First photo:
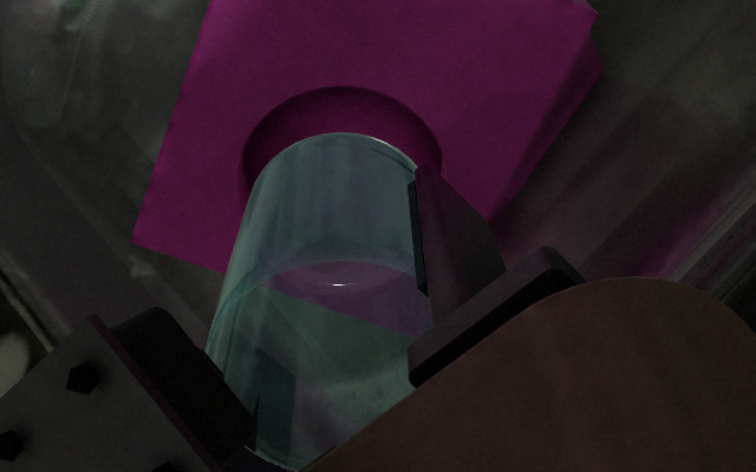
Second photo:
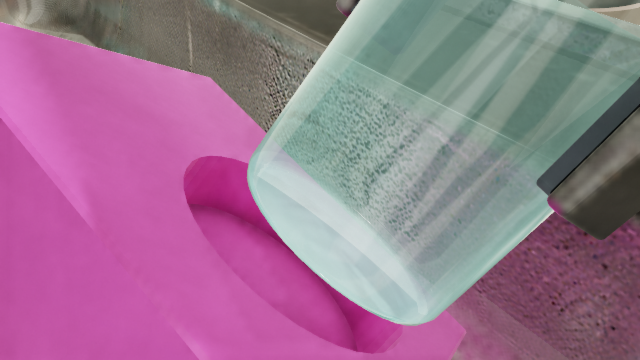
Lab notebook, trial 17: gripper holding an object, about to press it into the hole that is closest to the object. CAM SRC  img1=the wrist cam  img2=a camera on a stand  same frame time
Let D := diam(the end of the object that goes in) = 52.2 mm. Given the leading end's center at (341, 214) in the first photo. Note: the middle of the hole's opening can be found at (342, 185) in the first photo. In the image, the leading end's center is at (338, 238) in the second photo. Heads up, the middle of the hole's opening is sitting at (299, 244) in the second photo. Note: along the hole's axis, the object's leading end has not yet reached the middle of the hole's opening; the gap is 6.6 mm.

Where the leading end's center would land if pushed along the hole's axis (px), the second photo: (319, 260)
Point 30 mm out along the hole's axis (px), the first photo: (341, 238)
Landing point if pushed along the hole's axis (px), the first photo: (341, 203)
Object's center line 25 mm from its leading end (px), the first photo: (342, 261)
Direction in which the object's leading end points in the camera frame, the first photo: [-0.04, -0.49, 0.87]

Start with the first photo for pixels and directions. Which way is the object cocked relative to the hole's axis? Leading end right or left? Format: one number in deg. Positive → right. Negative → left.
-0.6
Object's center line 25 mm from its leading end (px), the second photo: (416, 150)

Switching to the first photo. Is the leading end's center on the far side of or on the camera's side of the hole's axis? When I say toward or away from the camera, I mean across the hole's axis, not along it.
Far side

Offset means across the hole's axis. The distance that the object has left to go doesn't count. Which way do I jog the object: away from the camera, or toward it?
toward
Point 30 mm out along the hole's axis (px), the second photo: (389, 139)

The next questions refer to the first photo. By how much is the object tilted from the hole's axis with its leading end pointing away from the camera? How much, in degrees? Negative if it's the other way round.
-0.2
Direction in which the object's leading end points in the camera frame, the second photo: [-0.62, 0.74, 0.26]
